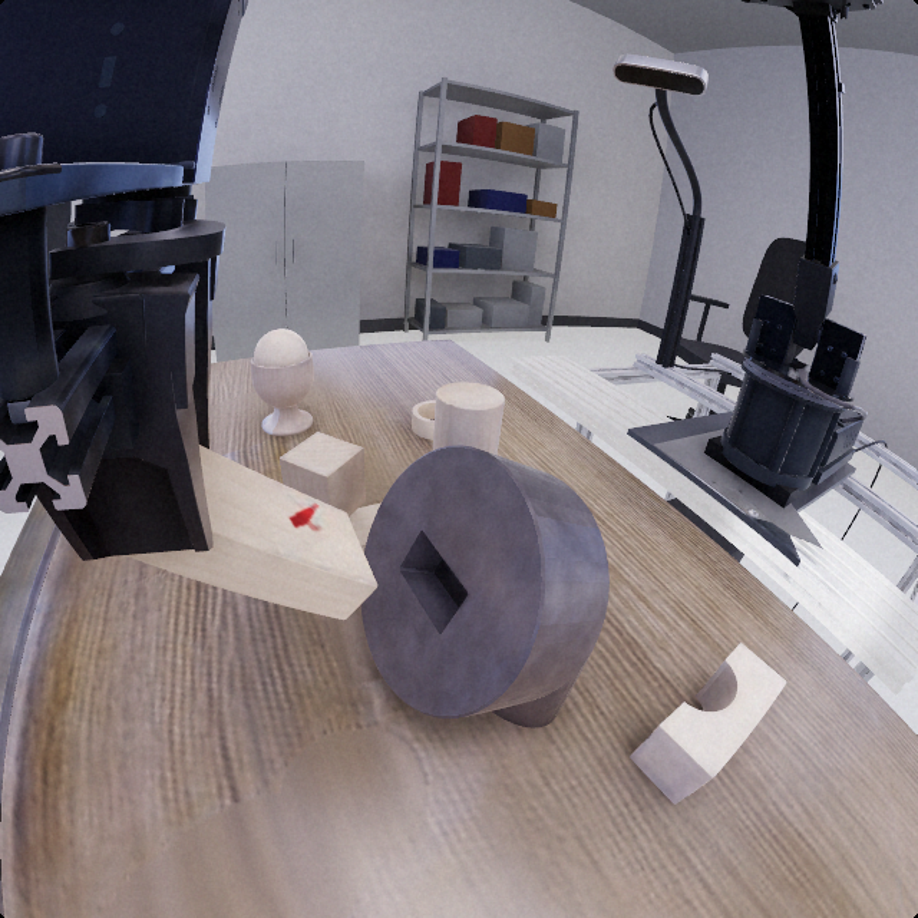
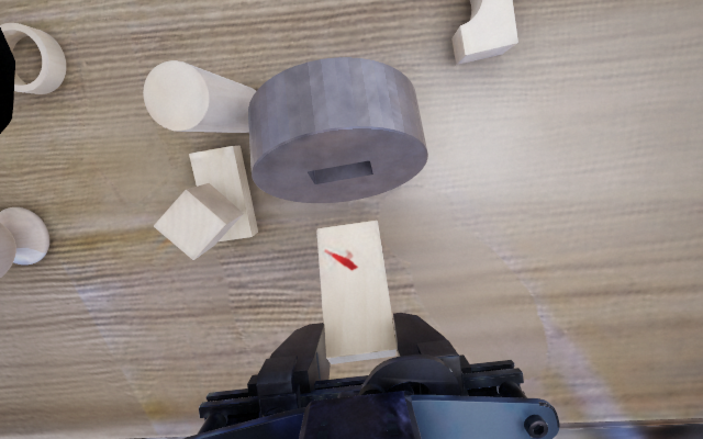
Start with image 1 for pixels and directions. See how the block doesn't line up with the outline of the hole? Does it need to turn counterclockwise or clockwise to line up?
counterclockwise
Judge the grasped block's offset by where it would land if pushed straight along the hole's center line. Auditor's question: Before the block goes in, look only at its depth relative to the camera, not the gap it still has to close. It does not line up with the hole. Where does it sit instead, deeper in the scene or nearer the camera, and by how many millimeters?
Nearer the camera, 2.2 mm
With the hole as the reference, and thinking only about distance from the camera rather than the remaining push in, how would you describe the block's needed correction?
Further from the camera
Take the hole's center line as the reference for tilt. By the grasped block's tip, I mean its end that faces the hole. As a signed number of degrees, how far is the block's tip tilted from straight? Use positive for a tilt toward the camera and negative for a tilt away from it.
-9°
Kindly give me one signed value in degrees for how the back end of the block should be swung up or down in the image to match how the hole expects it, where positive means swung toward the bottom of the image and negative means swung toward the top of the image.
+9°
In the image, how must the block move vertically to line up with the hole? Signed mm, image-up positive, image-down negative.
-2.3 mm
